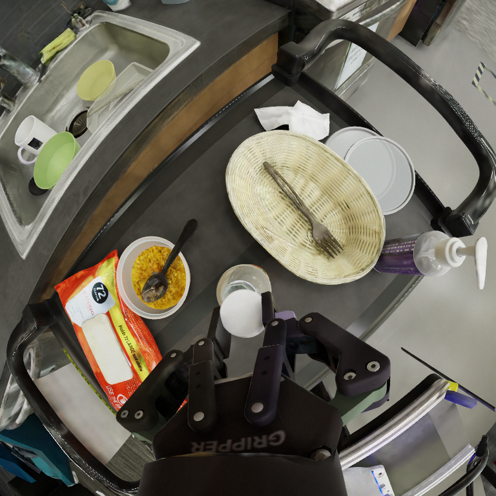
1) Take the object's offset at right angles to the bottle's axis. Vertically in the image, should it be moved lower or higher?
Higher

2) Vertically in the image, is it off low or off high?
Low

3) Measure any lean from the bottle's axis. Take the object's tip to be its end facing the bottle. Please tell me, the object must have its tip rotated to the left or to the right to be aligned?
To the left.

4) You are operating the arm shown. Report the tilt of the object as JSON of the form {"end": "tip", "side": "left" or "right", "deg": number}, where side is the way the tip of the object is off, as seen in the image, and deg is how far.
{"end": "tip", "side": "right", "deg": 6.0}

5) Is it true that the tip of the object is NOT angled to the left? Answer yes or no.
yes

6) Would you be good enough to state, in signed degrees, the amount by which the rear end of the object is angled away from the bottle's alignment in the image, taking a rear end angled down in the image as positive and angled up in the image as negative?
-19.0°

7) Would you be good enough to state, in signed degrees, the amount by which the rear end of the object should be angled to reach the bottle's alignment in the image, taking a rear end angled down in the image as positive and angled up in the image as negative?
+19.0°

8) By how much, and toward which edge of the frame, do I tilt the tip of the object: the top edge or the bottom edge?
19.0° toward the top edge

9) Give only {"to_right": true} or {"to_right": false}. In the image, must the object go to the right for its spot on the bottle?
{"to_right": false}
